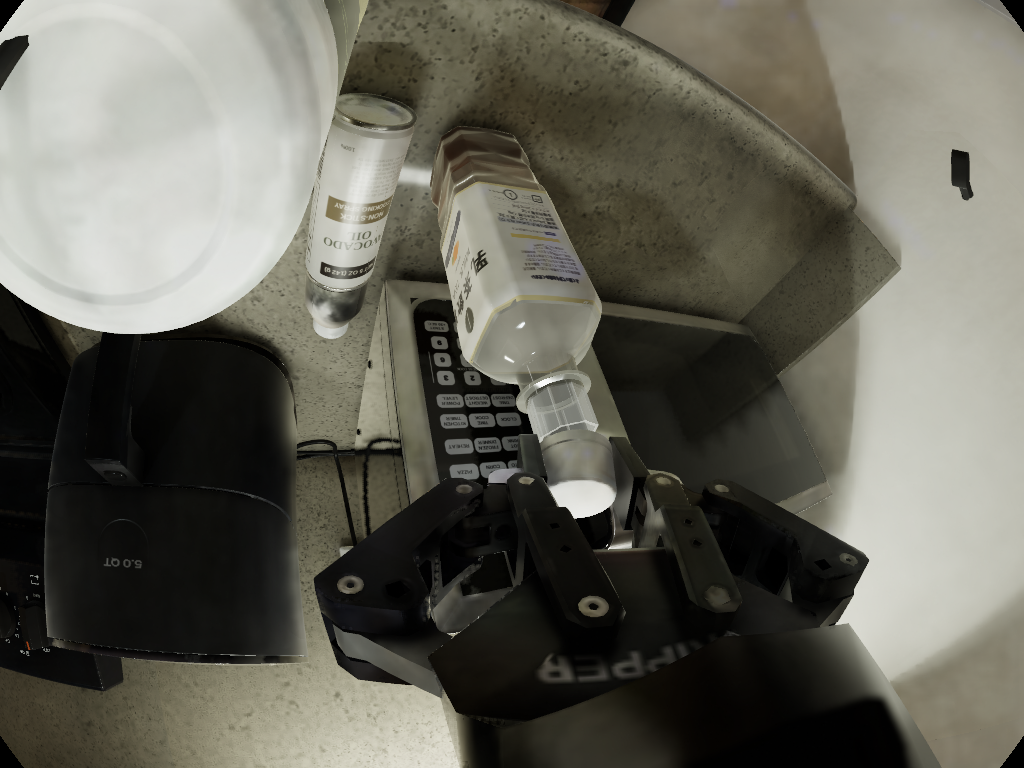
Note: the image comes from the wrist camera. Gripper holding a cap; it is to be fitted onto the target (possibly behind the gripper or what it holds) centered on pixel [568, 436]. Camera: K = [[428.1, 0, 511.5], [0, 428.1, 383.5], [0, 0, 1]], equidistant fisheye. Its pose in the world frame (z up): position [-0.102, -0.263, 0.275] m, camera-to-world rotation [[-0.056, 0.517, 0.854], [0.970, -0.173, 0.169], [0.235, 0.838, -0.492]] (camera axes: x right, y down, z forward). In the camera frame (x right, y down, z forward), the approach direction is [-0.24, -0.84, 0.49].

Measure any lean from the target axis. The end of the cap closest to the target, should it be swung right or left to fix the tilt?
It should be swung left.

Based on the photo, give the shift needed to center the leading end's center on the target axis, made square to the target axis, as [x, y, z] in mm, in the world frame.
[-0.5, 0.2, 0.0]

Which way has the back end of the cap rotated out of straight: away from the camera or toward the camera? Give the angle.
Toward the camera, 19°

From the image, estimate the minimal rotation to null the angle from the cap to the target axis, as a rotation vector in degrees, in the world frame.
[-15, 15, 0]

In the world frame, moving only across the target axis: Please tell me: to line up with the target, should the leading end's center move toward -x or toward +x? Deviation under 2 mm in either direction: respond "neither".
neither
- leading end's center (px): (572, 454)
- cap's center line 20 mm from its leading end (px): (577, 496)
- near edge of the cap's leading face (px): (567, 429)
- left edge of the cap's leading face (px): (534, 461)
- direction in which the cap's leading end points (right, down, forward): [0.01, -0.69, 0.73]
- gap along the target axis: 7.6 mm
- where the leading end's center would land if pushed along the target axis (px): (567, 437)
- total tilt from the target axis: 21°
